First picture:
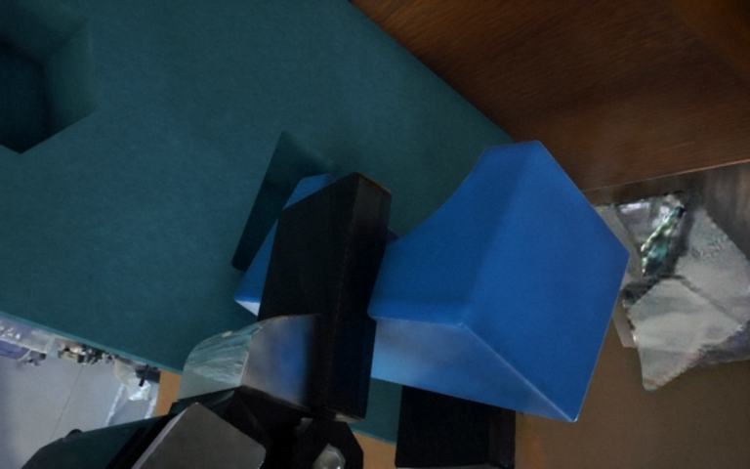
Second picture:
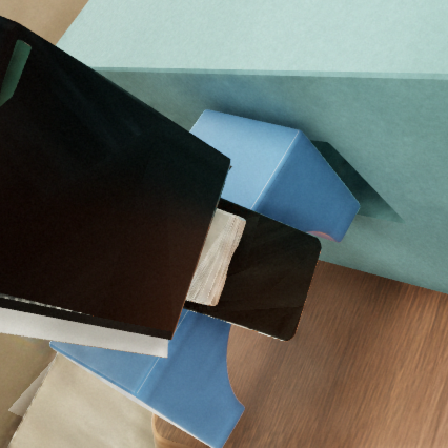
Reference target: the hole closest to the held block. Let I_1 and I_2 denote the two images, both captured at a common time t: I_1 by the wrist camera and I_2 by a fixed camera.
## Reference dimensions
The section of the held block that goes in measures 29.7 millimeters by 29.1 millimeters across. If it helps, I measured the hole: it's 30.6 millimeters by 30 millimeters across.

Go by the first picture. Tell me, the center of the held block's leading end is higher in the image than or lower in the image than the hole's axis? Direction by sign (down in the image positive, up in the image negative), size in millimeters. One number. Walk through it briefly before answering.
Leading end at (316, 274), hole at (314, 226)
Gap along the axis ≈ 1.4 mm
Pushed straight in, it lands at (313, 274)
Its miss has a component of 47.6 px down in the image
Scale that way ≈ 4.7 px/mm
Offset = 47.6 / 4.7 = 10.1 mm
So: 10.1
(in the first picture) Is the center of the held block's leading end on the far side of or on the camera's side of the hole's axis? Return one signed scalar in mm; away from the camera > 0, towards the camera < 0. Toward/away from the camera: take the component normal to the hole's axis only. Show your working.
The first picture: leading end at (316, 274), hole at (314, 226)
The second picture: leading end at (283, 156), hole at (322, 177)
Let g be the gap along the axis, d the offset away from the first picture's camera, and s the offset downward in the first picture
s ≈ 10.1 mm
In the first picture it looks -0.2 mm out along the axis: 0.56 g + 0.82 d - 0.05 s = -0.2
In the second picture it looks 0.3 mm out along the axis: 0.95 g + 0.31 d - 0.08 s = 0.3
Solving: g = 1.3 mm, d = -0.5 mm
So: -0.5
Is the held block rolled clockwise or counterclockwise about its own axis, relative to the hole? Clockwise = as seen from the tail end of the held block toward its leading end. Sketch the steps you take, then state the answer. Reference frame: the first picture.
Across its leading end, its midline runs from (283, 335) to (347, 217)
Matched to the hole, that would run from (293, 340) to (338, 211)
So it's rolled about 10° clockwise
So: clockwise
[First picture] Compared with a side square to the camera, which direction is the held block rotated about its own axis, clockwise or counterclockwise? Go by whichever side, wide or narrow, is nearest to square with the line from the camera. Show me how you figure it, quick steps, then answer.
Across its leading end, its midline runs from (283, 335) to (347, 217)
Square to the camera, that would run from (314, 344) to (318, 204)
So it's rolled about 31° clockwise
So: clockwise
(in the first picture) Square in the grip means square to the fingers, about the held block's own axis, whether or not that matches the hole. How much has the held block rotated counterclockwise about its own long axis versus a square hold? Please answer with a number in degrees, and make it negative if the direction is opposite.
-11
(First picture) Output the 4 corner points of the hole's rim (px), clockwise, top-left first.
(283, 128), (384, 193), (343, 318), (229, 265)
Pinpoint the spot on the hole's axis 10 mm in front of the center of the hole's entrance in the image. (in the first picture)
(342, 224)
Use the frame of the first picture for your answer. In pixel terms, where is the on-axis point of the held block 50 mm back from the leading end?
(502, 279)
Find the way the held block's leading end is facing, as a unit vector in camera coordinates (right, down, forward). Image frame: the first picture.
[-0.63, 0.03, 0.77]
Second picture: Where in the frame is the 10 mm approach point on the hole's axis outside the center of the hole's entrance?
(300, 214)
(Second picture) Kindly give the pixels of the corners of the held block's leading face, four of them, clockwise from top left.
(204, 106), (303, 128), (363, 205), (268, 178)
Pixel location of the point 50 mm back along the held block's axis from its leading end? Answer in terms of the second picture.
(162, 355)
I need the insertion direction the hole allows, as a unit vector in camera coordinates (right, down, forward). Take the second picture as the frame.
[0.50, -0.80, 0.32]
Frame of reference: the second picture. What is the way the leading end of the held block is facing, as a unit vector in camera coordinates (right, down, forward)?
[0.50, -0.80, 0.32]
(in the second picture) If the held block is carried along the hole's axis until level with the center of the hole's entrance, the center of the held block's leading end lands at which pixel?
(286, 151)
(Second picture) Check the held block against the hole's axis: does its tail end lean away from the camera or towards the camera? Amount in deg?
0°
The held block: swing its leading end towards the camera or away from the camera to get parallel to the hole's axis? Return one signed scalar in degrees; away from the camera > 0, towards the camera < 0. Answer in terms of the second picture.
0
